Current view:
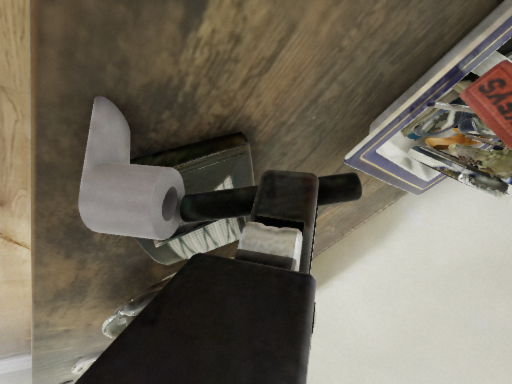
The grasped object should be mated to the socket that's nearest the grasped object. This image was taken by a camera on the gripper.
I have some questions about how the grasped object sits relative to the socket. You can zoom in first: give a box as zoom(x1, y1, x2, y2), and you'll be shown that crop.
zoom(130, 130, 280, 280)
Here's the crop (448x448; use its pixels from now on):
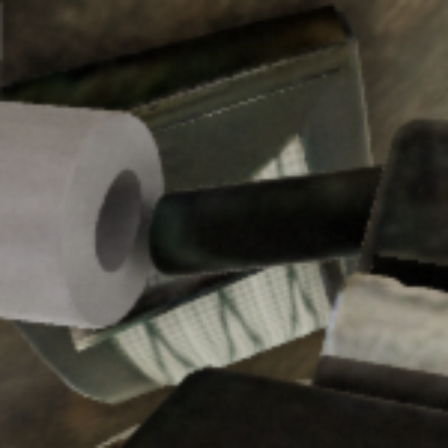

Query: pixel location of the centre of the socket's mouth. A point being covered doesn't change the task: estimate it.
(120, 220)

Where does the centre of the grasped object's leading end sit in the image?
(159, 235)

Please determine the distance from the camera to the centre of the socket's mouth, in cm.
10.4 cm

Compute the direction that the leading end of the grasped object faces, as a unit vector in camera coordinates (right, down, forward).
[-0.98, 0.13, 0.15]

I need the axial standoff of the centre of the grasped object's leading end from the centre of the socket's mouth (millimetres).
1.9 mm

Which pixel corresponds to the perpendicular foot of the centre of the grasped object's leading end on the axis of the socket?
(133, 221)

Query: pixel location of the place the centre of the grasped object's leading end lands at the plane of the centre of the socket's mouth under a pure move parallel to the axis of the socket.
(146, 234)

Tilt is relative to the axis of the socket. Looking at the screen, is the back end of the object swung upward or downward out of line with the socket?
upward

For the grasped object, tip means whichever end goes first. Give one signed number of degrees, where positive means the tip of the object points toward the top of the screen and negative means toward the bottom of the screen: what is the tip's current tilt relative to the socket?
-13

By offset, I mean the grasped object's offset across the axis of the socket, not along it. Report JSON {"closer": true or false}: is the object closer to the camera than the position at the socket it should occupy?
{"closer": false}

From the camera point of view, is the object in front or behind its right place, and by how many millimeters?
Behind, 9.0 mm

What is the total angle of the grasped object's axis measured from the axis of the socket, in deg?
13°
